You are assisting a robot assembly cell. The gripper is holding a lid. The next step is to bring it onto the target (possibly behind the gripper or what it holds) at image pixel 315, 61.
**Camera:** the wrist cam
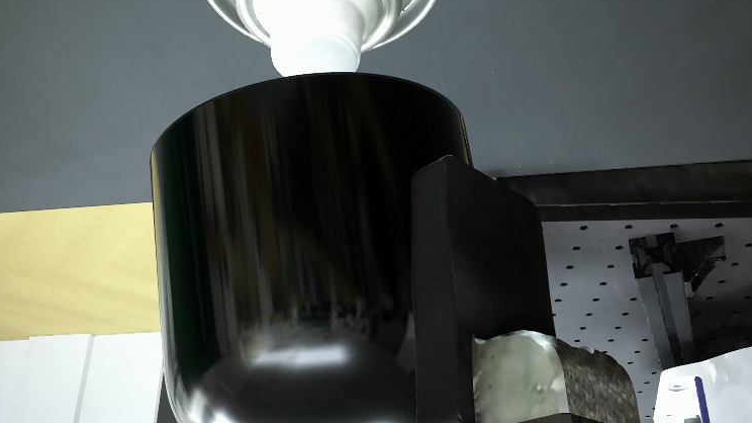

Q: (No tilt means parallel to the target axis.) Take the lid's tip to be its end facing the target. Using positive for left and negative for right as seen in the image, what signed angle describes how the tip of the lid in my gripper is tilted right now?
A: 9°
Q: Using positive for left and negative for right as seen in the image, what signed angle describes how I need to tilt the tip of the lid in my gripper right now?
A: -9°
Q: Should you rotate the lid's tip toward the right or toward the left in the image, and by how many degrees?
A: Toward the right, 9°
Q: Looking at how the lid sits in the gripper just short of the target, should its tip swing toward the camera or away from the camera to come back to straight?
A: Its tip should swing 7° away from the camera.
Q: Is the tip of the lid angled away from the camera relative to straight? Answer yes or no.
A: no
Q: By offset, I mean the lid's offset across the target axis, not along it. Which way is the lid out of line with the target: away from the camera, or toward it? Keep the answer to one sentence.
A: It is out of line toward the camera.
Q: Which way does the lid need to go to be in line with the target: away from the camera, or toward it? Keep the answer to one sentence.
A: It needs to go away from the camera.
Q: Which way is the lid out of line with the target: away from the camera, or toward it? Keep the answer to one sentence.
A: It is out of line toward the camera.
